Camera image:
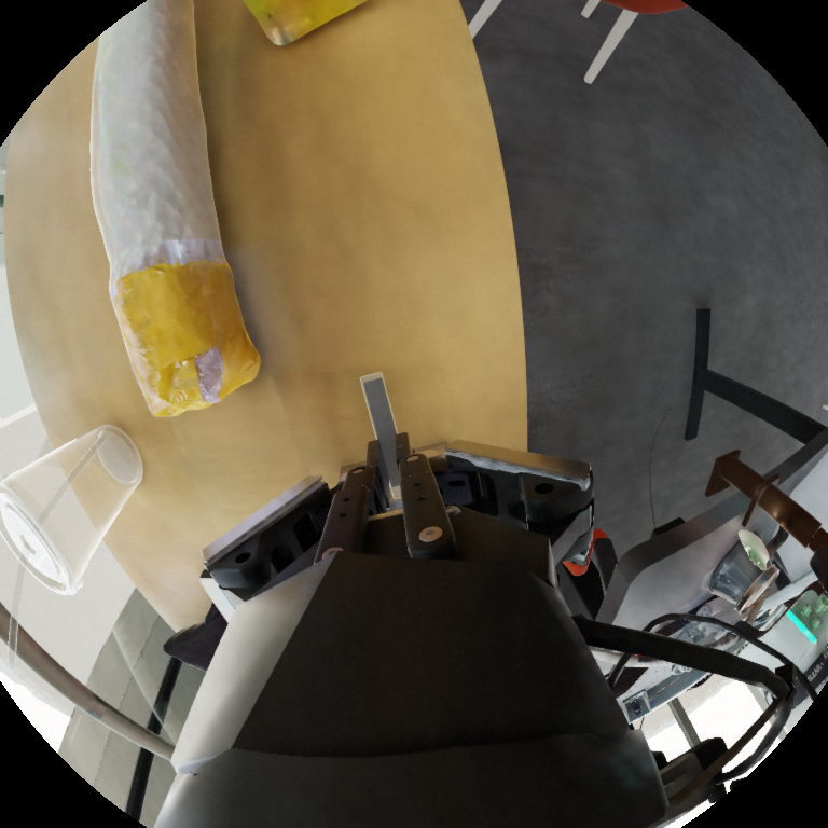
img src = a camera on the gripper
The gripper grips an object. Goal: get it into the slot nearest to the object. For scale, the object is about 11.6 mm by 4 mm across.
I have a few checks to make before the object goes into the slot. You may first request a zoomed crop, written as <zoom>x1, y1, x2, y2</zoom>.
<zoom>340, 410, 470, 540</zoom>
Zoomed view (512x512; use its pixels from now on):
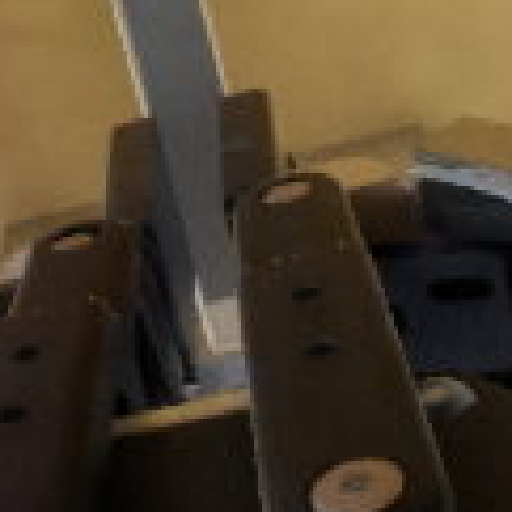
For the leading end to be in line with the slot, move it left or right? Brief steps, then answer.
Leading end at [252, 341], slot at [233, 370]
Gap along the axis ≈ 3.6 mm
Pushed straight in, it lands at [258, 361]
Its miss has a component of 26.8 px right
Scale that way ≈ 7.03 px/mm
Offset = 26.8 / 7.03 = 3.8 mm
=> left
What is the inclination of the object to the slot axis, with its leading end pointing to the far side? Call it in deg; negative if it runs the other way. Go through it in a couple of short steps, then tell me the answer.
If it were straight, the object would be seen about 54° from end-on
It's seen about 67° from end-on
Its rear end leans 67 - 54 = 13° to the far side, so its leading end points to the near side
=> -13
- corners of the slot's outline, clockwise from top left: [182, 367], [282, 343], [287, 374], [184, 398]
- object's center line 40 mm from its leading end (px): [177, 73]
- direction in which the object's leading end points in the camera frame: [0.24, 0.96, 0.17]
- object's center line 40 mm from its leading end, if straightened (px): [177, 95]
